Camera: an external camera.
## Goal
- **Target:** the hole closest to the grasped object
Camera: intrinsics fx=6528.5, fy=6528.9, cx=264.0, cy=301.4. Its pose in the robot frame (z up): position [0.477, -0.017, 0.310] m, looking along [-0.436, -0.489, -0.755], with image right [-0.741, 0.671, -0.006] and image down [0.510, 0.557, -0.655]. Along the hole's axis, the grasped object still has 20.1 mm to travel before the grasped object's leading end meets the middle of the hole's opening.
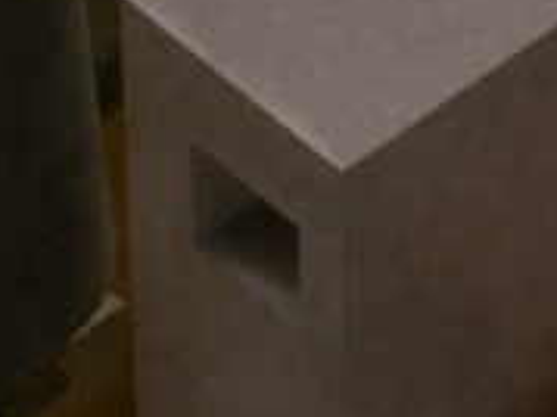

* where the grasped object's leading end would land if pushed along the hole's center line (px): [259, 197]

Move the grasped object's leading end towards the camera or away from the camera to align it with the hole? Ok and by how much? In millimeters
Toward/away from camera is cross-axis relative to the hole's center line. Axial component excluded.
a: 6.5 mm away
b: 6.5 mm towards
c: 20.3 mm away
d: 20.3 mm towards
a

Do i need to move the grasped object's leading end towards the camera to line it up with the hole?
no
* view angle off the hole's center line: 64 deg

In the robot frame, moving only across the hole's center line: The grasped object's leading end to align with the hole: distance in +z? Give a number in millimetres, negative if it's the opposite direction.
-6.5

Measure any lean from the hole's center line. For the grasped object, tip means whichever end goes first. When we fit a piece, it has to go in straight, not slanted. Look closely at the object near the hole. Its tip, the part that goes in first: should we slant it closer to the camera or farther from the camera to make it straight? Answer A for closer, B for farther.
A

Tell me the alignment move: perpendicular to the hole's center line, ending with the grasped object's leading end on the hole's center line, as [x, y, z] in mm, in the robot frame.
[0.0, -1.9, -6.5]

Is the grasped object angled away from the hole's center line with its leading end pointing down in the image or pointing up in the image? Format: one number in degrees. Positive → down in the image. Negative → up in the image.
0
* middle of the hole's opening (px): [245, 235]
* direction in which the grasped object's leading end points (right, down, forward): [0.66, -0.46, 0.60]
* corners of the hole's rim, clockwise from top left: [190, 139], [298, 227], [299, 331], [193, 243]

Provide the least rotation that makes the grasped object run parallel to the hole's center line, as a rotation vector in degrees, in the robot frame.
[0, 9, -6]
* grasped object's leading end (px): [83, 317]

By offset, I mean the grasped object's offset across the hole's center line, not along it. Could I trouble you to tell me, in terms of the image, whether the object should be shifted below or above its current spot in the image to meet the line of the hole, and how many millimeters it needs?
Below, 2.0 mm

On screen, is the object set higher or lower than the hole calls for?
higher
